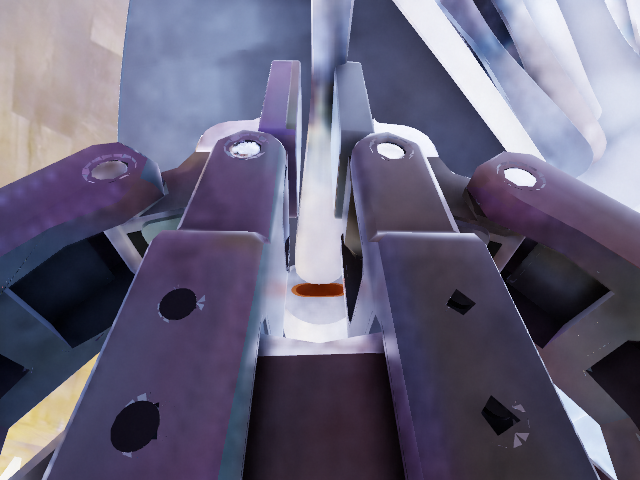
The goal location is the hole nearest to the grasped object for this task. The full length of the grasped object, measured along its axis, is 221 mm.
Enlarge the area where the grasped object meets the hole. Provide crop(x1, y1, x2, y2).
crop(200, 120, 400, 320)
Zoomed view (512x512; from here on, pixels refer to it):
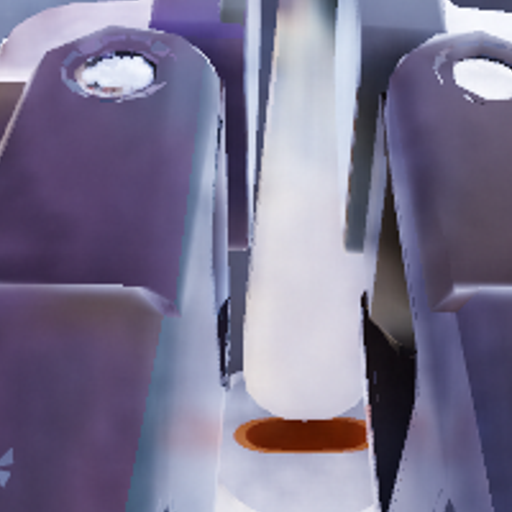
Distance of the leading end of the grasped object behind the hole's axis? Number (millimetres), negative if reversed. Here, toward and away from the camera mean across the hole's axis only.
-1.8
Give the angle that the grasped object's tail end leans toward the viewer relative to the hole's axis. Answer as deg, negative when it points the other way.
0
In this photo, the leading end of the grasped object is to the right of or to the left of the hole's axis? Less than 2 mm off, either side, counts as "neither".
neither
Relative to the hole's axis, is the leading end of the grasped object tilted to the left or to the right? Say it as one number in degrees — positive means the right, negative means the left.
0
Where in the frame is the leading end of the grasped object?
[306, 416]
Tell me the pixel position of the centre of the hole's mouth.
[307, 434]
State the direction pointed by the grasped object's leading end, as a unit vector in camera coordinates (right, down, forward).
[-0.03, 0.70, 0.71]
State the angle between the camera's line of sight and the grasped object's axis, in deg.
37 degrees
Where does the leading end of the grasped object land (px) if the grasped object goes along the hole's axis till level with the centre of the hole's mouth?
[305, 443]
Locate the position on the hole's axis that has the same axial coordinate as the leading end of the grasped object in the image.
[308, 408]
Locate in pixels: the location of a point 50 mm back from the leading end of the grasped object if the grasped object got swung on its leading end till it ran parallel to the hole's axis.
[315, 181]
